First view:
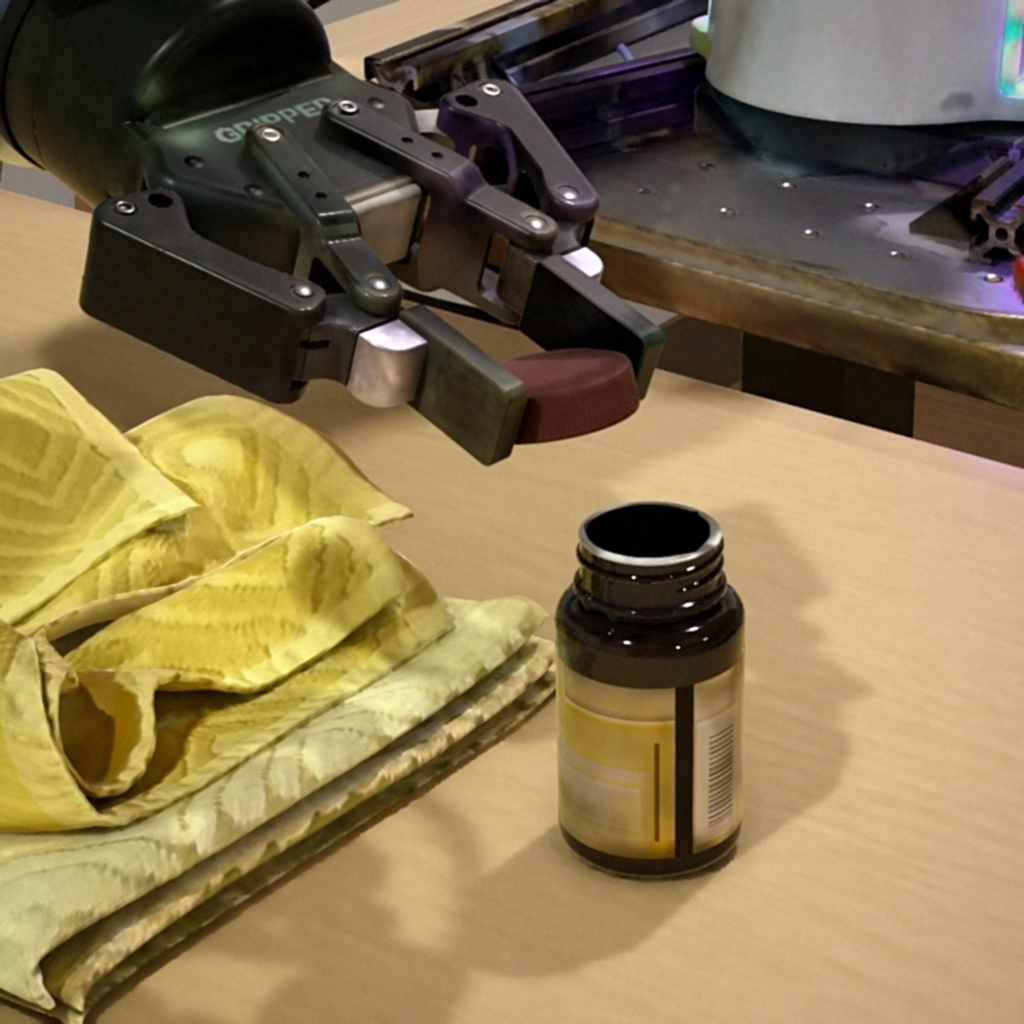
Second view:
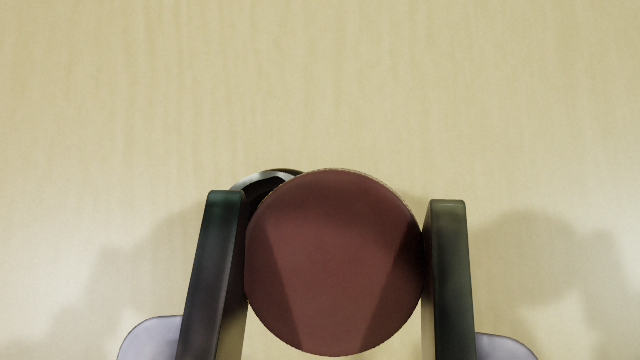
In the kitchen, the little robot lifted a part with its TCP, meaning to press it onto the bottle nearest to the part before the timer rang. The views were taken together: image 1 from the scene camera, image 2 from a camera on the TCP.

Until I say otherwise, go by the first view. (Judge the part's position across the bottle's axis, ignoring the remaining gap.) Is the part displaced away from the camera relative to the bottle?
No
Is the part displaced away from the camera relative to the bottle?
No
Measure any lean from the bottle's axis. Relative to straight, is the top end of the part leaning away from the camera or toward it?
It leans 7 degrees away from the camera.
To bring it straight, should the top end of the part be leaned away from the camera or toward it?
Lean it 7 degrees toward the camera.
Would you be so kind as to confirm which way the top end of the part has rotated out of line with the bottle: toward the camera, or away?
Away
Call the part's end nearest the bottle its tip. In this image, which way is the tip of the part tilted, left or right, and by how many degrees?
Right, 8 degrees
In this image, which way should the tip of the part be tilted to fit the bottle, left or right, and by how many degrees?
Left, 8 degrees
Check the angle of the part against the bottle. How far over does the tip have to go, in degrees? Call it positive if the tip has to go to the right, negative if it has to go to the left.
-8°
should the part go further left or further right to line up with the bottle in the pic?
further right
